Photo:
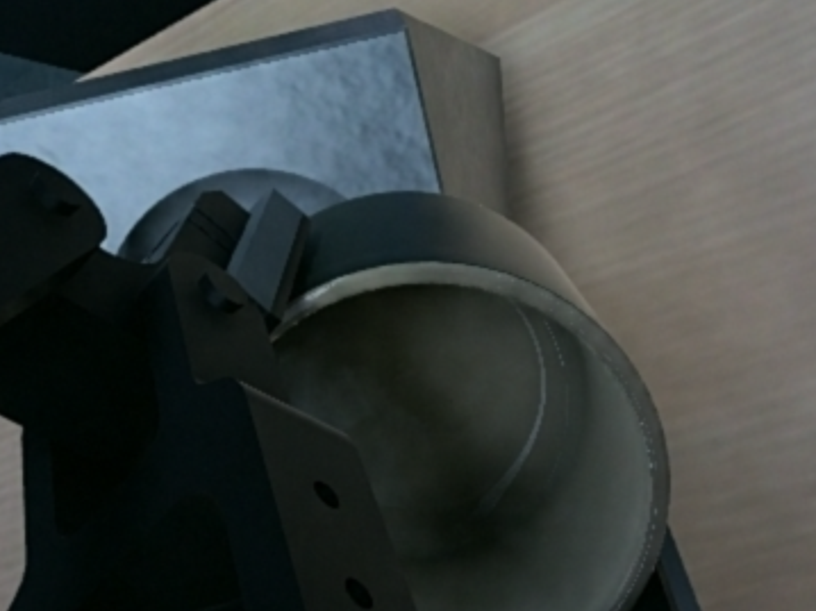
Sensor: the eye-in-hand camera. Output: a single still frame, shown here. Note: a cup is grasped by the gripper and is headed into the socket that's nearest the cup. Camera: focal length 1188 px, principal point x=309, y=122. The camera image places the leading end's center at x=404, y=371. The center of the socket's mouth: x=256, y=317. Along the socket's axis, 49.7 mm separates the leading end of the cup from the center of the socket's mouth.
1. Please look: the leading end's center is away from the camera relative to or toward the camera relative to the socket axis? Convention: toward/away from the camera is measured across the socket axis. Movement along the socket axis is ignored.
Toward
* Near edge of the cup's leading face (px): x=406, y=189
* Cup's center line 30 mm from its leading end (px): x=419, y=464
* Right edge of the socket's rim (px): x=409, y=318
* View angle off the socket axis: 20 degrees
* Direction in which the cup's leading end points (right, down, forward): [0.01, -0.17, 0.98]
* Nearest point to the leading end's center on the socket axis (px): x=237, y=430
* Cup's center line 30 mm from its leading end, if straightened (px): x=420, y=464
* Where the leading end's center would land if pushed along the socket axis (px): x=386, y=270
